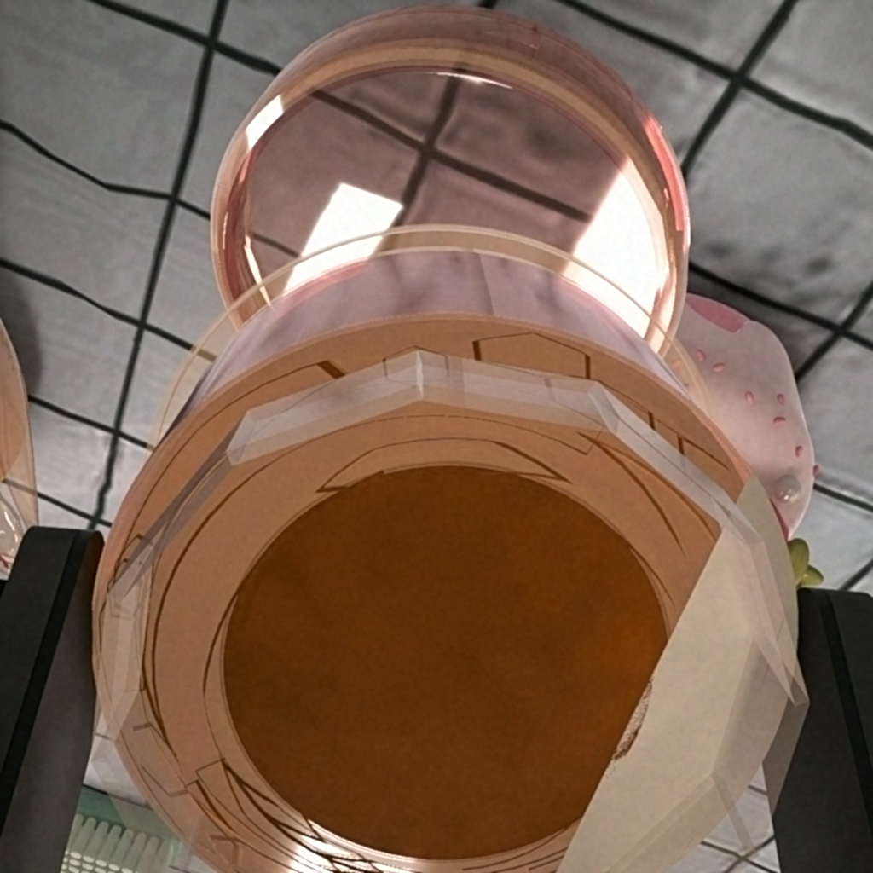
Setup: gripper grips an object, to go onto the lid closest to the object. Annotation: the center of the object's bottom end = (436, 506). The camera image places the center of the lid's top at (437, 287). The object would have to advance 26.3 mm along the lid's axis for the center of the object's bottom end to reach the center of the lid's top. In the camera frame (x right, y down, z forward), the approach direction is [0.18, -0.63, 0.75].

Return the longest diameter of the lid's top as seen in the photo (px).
482 px
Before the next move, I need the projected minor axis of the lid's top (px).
409 px
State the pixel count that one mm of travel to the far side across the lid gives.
5.4
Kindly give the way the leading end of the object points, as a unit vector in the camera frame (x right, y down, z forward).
[-0.02, -0.30, 0.95]
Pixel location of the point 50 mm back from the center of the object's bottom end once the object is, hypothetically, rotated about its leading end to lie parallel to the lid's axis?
(356, 807)
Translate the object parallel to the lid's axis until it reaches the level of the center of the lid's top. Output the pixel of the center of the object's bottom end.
(465, 399)
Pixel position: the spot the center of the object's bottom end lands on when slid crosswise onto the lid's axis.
(402, 388)
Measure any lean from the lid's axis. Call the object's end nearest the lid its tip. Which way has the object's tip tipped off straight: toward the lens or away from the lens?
Away from the lens, by 24°.
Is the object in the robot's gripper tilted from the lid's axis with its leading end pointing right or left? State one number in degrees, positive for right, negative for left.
-6
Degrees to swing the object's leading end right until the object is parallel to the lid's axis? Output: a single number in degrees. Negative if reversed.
6
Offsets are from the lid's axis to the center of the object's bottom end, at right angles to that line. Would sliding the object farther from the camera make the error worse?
Yes
